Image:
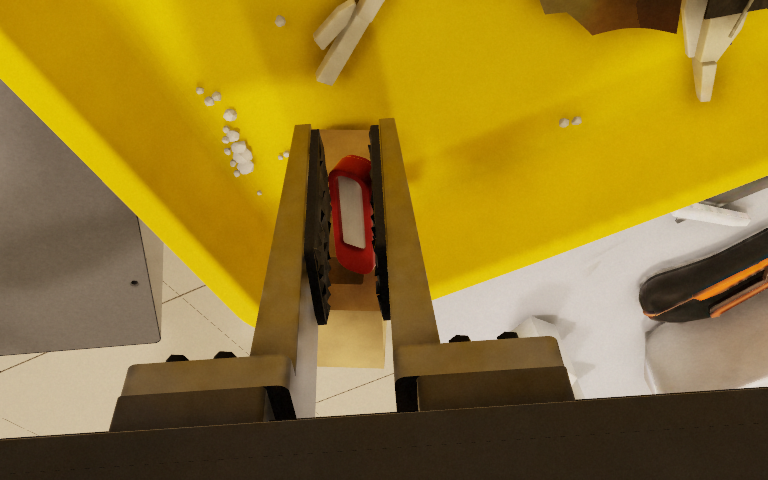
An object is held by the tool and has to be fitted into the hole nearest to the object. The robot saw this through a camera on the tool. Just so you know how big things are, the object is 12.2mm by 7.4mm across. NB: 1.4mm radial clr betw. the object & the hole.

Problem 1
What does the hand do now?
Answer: Tilt the object's rear end 3.3° nearer to the camera, pivoting on its leading end. Turn it 22.0° anticlockwise, as seen from its rear end. Move the object 6.4 mm to the left. Then guide it straight in.
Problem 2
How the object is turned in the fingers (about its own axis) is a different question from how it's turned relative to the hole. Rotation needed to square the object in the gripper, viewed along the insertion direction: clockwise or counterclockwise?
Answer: Counterclockwise
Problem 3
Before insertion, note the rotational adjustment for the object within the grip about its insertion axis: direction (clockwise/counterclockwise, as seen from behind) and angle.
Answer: Counterclockwise, 27.3°
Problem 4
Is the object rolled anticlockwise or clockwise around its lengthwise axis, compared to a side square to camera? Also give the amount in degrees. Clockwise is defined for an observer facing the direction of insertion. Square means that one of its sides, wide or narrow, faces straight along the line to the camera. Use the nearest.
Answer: clockwise, 29.3°
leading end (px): (360, 264)
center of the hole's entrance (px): (339, 270)
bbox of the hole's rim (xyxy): [312, 256, 365, 284]
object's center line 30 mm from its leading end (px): (354, 188)
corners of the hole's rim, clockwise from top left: (316, 256), (365, 257), (362, 284), (312, 283)
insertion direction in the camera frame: [0.02, 0.66, 0.75]
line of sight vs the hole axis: 39.1°
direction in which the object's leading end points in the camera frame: [0.03, 0.70, 0.71]
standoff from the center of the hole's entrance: 2.4 mm
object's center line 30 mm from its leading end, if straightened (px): (355, 192)
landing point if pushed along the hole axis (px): (360, 269)
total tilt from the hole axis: 3.3°
